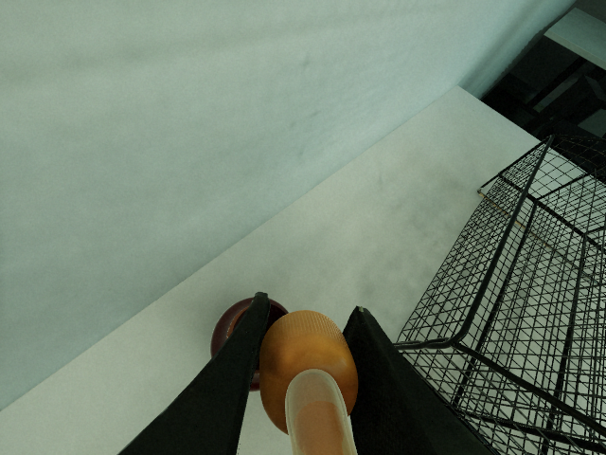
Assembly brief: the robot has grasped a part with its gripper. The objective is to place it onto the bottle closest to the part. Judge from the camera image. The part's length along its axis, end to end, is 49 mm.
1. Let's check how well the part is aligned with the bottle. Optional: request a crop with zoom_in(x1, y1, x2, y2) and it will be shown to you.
zoom_in(160, 220, 390, 450)
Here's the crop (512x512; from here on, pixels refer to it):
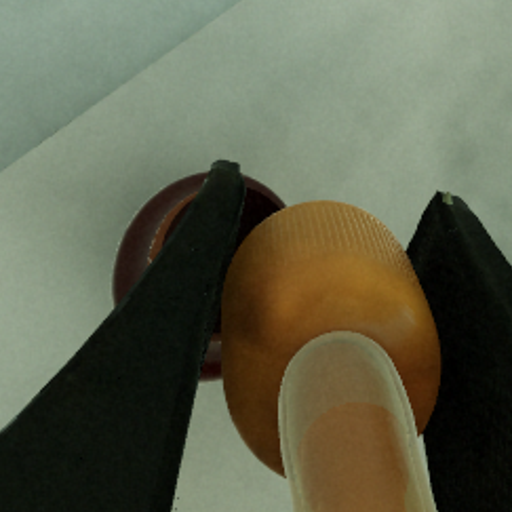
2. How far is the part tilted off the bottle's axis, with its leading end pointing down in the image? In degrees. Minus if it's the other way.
-27
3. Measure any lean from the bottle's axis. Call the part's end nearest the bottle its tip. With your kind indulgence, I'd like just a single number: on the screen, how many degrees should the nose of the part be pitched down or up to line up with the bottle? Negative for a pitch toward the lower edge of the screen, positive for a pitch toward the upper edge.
-27°
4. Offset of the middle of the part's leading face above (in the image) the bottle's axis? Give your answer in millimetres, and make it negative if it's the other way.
-7
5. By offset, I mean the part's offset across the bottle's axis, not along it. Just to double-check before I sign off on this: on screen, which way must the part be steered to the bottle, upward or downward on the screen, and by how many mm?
Upward, 7 mm
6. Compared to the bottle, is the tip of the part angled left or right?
Right.
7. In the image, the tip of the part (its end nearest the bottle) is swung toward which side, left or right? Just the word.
right
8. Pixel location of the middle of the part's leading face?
[319, 296]
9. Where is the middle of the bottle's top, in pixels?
[229, 254]
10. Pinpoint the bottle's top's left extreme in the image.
[159, 253]
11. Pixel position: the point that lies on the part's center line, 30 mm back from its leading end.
[349, 431]
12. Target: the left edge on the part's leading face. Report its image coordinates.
[222, 291]
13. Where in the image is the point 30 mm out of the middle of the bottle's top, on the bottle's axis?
[246, 235]
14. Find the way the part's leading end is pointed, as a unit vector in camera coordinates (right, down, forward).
[-0.11, 0.04, 0.99]
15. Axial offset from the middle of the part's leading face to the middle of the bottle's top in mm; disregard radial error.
Hard to tell from nearly end-on: roughly 2 to 14 mm. A look from the side would help.
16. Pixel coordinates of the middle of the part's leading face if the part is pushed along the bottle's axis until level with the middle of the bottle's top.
[310, 297]
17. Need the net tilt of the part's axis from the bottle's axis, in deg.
28°
